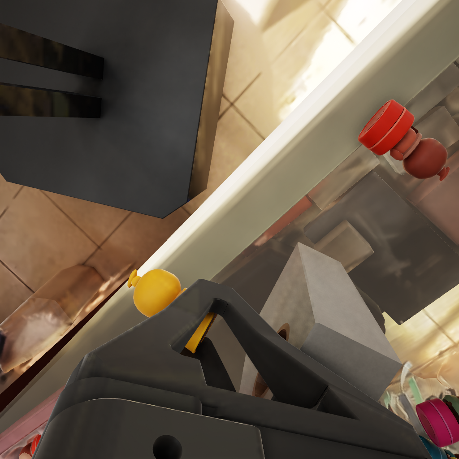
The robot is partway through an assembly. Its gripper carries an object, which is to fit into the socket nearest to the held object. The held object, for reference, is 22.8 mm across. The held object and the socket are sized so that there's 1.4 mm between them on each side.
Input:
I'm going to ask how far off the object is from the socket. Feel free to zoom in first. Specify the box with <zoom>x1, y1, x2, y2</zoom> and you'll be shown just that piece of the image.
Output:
<zoom>50, 229, 280, 459</zoom>
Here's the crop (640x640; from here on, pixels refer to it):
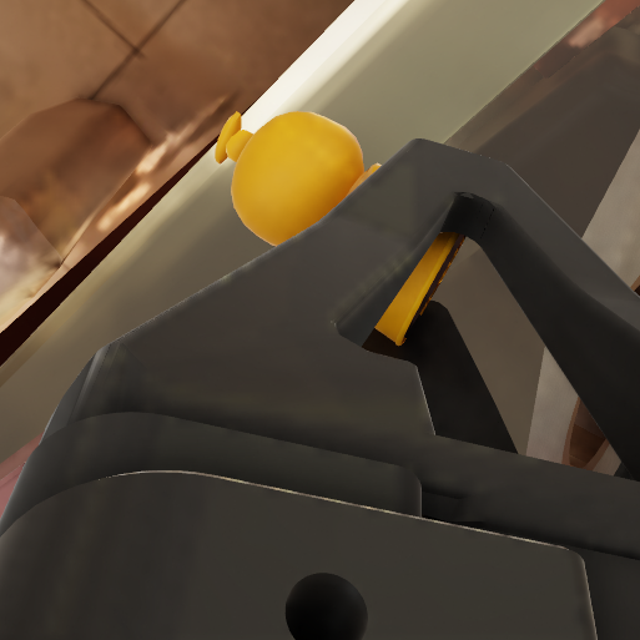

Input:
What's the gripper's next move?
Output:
Swing the object's rear end 4° down in the image and 4° closer to the camera, pivoting on its leading end. Shift the object 2 mm down in the image and 2 mm closer to the camera. Then push it straight in.

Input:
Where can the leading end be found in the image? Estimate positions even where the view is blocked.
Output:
(445, 267)

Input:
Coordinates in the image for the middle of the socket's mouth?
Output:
(612, 370)

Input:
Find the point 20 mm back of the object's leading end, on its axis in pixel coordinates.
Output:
(318, 192)

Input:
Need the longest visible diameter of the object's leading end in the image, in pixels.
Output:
177

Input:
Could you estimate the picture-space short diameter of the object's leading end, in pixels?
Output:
8

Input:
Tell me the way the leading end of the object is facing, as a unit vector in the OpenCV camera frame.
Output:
[0.87, 0.48, -0.13]

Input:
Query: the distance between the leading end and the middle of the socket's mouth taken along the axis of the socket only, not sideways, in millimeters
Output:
25

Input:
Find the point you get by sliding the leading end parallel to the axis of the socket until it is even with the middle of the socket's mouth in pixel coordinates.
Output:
(616, 353)

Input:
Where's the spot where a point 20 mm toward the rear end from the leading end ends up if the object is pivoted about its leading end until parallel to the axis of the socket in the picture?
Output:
(311, 200)
